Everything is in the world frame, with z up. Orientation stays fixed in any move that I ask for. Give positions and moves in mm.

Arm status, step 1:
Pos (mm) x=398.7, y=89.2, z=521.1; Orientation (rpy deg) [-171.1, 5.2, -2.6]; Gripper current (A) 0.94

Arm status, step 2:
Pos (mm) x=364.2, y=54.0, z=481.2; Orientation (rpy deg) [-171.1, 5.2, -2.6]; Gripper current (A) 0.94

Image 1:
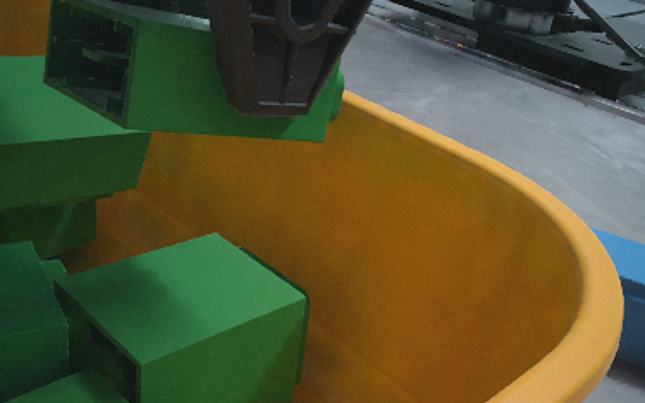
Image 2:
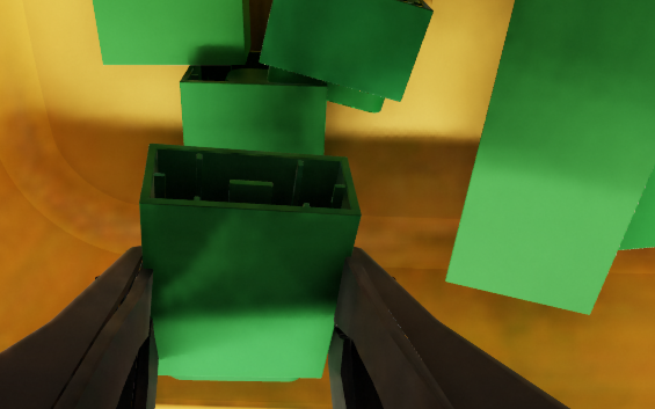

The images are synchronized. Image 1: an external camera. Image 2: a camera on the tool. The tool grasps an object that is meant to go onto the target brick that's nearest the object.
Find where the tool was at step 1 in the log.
x=398.7, y=89.2, z=521.1
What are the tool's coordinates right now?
x=364.2, y=54.0, z=481.2
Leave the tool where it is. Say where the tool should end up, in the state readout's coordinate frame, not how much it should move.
x=364.2, y=54.0, z=481.2
